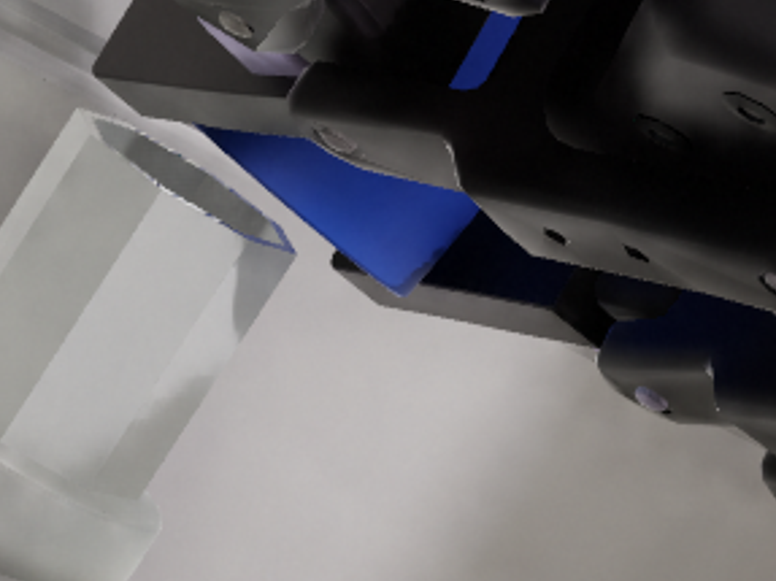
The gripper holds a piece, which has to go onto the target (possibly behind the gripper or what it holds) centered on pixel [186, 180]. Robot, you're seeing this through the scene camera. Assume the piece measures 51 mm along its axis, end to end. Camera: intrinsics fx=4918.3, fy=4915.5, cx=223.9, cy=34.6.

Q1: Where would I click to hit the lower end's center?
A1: (283, 197)

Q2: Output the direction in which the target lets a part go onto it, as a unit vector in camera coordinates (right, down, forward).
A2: [-0.54, 0.83, 0.13]

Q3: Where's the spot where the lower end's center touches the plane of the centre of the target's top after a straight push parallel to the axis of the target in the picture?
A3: (264, 225)

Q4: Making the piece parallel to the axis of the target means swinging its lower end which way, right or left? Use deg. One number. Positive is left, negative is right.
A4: -7

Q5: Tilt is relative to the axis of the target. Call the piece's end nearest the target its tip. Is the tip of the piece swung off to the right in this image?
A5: No.

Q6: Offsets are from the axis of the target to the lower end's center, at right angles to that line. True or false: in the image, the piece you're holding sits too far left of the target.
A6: False

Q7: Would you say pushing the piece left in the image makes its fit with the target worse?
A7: No

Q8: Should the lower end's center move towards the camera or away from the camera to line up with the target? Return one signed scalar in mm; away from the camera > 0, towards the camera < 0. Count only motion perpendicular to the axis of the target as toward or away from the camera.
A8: -2.4

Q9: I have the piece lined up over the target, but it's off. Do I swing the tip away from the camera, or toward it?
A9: Away from the camera.
